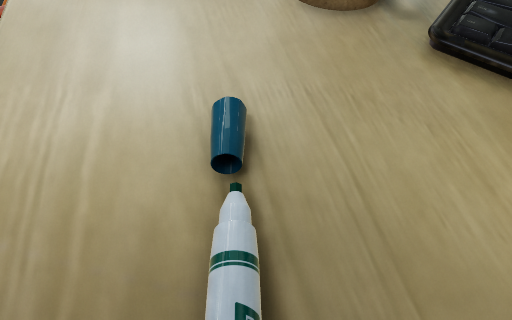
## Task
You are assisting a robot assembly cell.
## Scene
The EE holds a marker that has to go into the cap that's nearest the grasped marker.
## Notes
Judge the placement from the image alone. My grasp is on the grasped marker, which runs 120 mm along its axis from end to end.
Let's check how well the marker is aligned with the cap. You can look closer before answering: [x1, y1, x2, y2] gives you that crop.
[170, 130, 290, 250]
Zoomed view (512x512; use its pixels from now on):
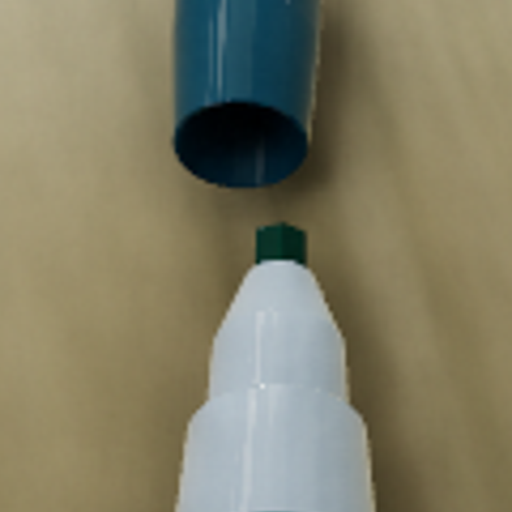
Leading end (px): (275, 225)
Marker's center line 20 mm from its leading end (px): (272, 396)
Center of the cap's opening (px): (240, 145)
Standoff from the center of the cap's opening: 10 mm
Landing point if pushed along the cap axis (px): (278, 145)
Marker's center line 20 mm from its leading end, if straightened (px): (270, 400)
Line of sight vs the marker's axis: 50°
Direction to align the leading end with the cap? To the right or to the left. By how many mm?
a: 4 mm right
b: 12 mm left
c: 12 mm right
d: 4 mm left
d
